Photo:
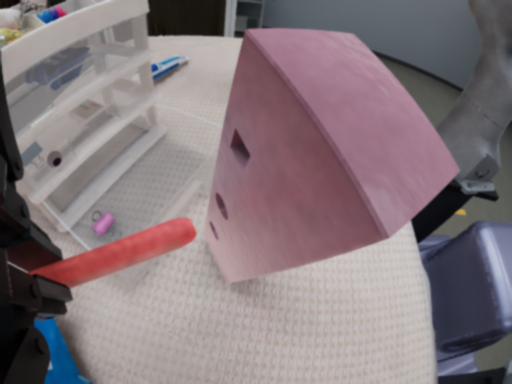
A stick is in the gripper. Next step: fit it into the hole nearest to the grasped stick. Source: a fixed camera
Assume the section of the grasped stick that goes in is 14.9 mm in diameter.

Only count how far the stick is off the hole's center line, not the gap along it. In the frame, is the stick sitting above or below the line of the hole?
Below
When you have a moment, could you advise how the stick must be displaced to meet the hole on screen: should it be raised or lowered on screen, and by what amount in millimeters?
Raised, 4.7 mm
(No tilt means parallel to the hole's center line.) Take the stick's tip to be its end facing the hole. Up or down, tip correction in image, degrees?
Up 1.5°
